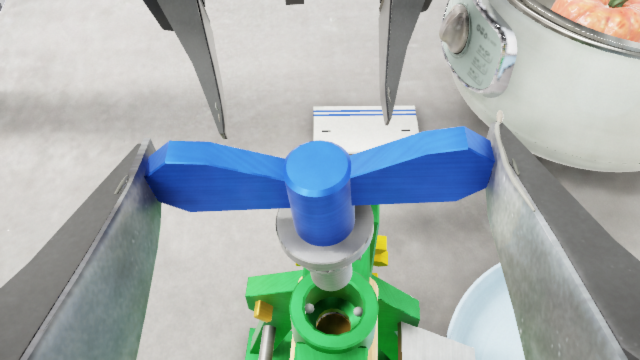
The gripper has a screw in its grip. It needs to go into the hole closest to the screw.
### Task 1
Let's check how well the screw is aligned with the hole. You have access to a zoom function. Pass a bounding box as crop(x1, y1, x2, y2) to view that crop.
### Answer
crop(190, 100, 450, 360)
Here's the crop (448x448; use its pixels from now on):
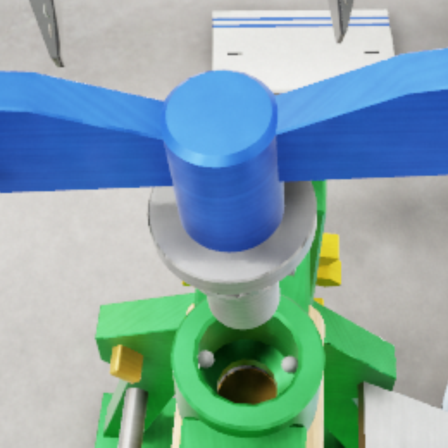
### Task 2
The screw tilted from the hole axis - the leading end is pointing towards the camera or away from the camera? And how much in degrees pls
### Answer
Away, 1.7 deg
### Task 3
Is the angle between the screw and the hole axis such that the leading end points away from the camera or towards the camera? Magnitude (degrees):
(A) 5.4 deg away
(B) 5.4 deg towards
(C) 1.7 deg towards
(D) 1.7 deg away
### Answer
D
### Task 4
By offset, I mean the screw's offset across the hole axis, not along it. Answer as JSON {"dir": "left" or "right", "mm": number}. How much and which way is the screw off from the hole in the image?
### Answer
{"dir": "left", "mm": 0.9}
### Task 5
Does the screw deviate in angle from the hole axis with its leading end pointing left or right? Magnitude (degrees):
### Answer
Right, 3.9 deg
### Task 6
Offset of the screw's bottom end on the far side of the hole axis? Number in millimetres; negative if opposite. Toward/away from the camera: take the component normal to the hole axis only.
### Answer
-3.5
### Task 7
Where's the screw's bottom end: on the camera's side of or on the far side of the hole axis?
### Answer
Camera's side
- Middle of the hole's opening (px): [247, 353]
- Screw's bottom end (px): [244, 299]
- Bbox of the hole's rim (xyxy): [196, 307, 298, 403]
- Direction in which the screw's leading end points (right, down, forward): [0.08, 0.58, 0.81]
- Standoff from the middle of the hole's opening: 29.4 mm
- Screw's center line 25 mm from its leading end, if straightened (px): [245, 220]
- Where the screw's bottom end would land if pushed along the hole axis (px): [242, 370]
